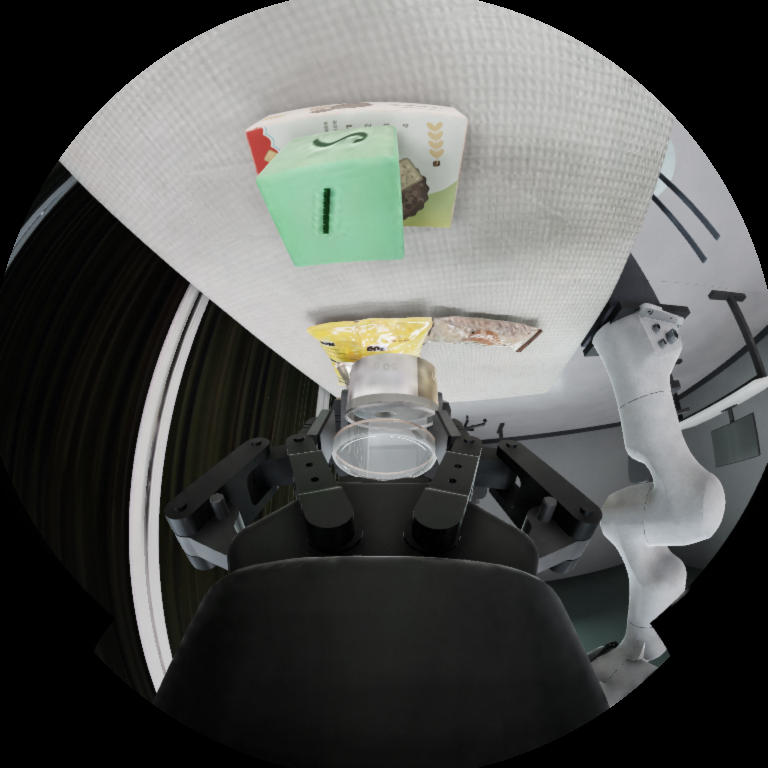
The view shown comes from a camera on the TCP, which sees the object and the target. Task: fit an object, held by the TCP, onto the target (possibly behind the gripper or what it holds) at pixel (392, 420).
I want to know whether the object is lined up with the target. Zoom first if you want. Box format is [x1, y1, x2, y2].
[300, 300, 520, 520]
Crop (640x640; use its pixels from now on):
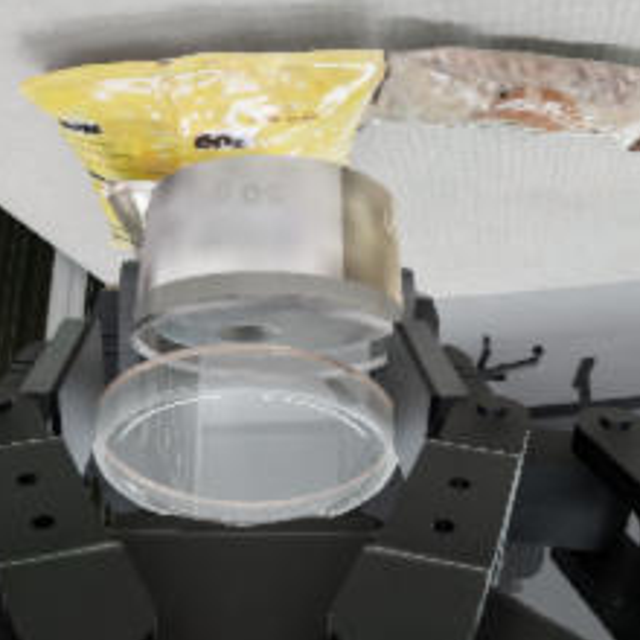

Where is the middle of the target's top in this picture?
(268, 351)

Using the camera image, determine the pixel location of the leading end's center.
(246, 435)

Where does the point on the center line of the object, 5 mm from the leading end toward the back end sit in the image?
(245, 456)

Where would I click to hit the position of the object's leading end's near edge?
(245, 342)

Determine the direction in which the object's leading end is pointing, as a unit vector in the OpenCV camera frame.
[0.02, -0.70, 0.71]

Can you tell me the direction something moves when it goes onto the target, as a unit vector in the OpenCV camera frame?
[0.02, -0.92, 0.38]

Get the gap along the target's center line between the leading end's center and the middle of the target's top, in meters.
0.0183 m

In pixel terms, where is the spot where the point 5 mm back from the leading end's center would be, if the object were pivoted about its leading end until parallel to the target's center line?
(245, 459)

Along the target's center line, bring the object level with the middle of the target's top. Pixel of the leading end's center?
(248, 351)

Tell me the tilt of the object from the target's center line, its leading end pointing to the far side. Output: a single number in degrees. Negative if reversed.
23

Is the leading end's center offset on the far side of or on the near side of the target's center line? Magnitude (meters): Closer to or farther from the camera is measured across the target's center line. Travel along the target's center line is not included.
Hard to tell from this view: somewhere between 0.0080 m to the near side and 0.0020 m to the far side. A closer look or another angle would help.

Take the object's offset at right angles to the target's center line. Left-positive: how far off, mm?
4.3 mm

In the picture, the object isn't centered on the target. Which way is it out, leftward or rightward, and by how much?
Leftward, 4.3 mm
